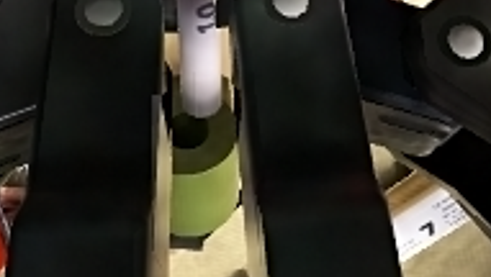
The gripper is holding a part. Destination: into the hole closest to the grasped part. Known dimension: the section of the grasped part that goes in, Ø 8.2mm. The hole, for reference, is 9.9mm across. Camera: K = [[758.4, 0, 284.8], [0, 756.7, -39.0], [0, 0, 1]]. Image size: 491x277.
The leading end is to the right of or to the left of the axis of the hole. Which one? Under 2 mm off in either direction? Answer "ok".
right

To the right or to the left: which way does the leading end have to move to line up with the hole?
left

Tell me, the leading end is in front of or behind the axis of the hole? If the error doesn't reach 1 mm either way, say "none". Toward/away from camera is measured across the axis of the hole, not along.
in front

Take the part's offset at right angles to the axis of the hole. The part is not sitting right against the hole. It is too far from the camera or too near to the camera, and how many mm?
Too near to the camera, by 3.6 mm.

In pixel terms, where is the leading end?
[202, 103]

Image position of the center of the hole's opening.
[187, 130]

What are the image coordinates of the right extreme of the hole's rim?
[209, 128]

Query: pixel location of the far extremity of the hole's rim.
[186, 112]

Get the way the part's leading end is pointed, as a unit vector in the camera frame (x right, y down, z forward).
[-0.05, 0.78, 0.63]

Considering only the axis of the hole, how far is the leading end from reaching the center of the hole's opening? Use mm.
14.2 mm

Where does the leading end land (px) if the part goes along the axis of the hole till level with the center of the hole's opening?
[204, 142]
